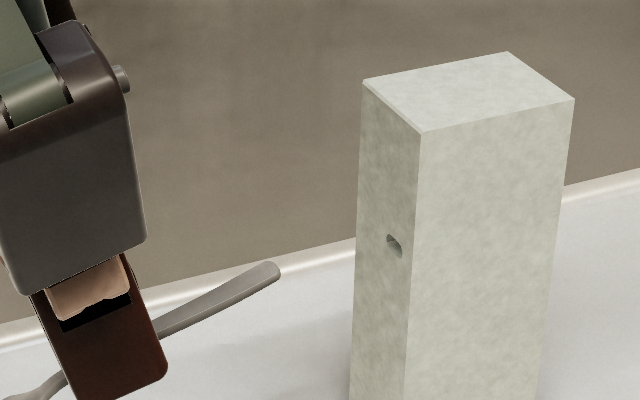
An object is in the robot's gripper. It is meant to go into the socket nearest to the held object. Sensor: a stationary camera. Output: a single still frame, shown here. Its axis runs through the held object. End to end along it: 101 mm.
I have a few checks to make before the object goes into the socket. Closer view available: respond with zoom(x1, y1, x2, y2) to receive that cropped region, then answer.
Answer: zoom(150, 50, 500, 400)
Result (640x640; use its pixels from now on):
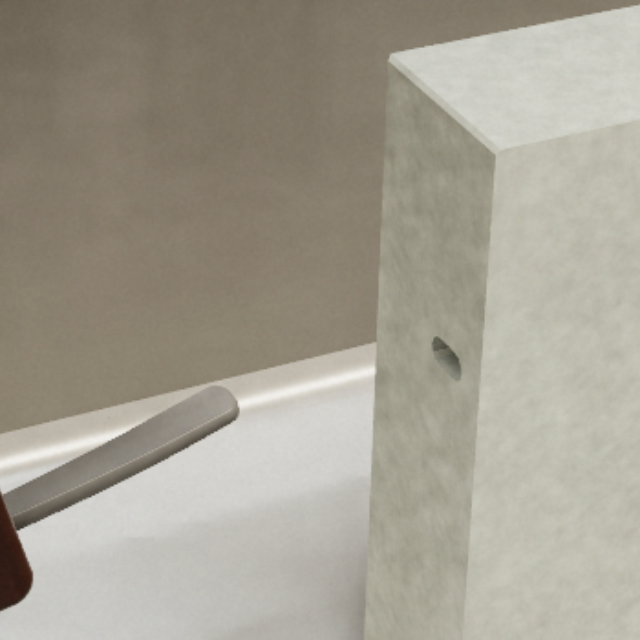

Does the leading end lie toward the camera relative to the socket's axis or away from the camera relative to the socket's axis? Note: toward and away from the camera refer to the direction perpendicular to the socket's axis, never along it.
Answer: Away

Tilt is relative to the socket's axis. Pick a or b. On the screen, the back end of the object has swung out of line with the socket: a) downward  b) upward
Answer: a

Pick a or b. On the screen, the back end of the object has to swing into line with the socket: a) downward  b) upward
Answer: b

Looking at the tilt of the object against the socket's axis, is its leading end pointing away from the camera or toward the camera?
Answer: Toward

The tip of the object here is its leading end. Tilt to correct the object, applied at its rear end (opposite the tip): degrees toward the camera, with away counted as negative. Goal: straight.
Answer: 11°
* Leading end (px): (234, 397)
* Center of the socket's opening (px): (446, 358)
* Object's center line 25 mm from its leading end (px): (62, 490)
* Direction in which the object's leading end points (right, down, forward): [0.86, -0.46, 0.21]
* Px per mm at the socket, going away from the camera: 3.3
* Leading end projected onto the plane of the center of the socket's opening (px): (414, 352)
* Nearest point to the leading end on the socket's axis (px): (262, 404)
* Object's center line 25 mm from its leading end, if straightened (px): (51, 442)
